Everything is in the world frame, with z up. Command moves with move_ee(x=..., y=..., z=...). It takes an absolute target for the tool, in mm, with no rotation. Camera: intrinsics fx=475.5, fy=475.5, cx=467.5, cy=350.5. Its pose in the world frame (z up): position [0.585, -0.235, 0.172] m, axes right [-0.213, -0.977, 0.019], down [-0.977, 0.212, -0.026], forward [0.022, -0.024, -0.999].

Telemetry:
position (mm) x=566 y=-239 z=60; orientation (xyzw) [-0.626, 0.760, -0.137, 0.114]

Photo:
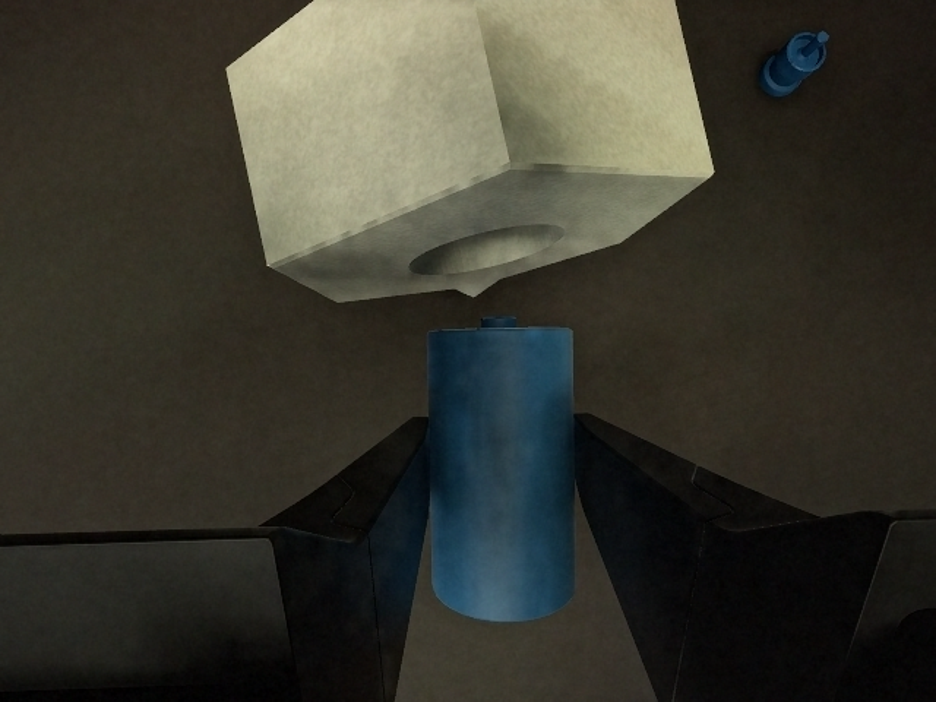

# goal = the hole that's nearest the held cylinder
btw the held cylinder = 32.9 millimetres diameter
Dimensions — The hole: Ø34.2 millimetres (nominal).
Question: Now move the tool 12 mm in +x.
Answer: move_ee(x=578, y=-239, z=60)
